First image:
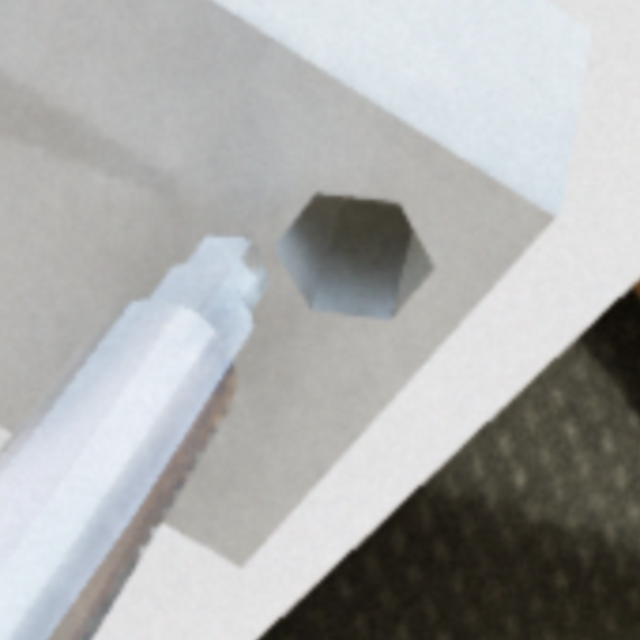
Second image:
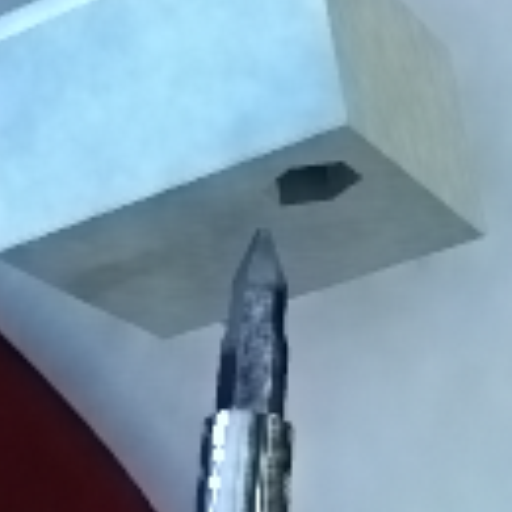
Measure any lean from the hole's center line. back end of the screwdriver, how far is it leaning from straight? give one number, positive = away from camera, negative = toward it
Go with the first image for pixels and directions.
-12°
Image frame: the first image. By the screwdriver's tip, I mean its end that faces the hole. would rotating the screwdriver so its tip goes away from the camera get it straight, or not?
no
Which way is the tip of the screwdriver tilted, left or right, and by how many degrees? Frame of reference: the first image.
Right, 6 degrees
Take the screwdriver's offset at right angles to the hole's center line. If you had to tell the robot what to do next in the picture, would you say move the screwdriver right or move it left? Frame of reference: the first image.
I'd say move it right.
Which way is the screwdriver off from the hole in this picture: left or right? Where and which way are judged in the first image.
left
